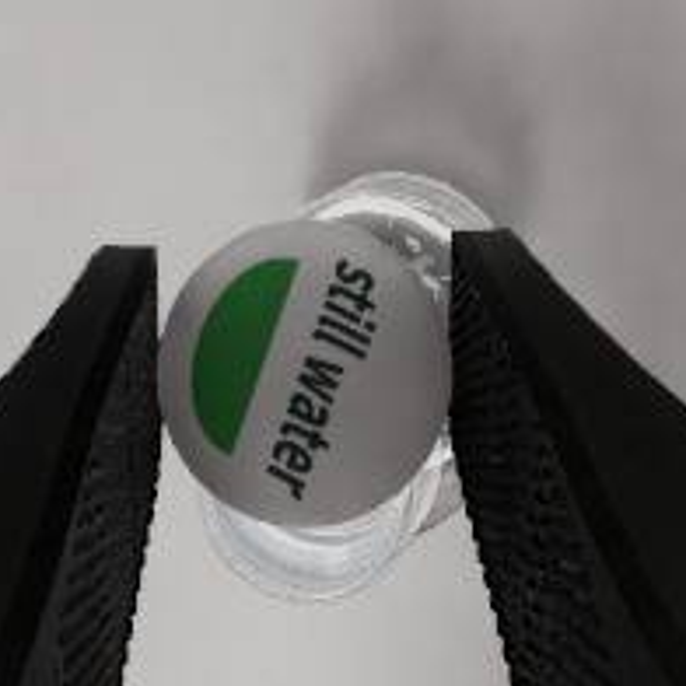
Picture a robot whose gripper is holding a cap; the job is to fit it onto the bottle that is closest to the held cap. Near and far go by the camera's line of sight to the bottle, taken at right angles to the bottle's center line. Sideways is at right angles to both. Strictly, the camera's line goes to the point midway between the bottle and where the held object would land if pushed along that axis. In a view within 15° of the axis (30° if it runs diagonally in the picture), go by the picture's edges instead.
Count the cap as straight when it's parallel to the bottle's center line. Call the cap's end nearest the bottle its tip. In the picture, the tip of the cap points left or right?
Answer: left

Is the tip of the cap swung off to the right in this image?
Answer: No.

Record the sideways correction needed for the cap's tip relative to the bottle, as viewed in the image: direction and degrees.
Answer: Right, 5°

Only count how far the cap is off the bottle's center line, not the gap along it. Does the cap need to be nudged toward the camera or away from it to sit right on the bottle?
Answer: Away from it

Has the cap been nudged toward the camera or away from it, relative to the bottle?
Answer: Toward it

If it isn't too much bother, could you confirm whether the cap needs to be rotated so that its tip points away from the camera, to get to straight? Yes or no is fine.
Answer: No

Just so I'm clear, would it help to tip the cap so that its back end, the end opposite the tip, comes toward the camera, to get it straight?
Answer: No

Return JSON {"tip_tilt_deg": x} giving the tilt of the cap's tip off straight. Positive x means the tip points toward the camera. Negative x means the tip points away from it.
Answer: {"tip_tilt_deg": -9}
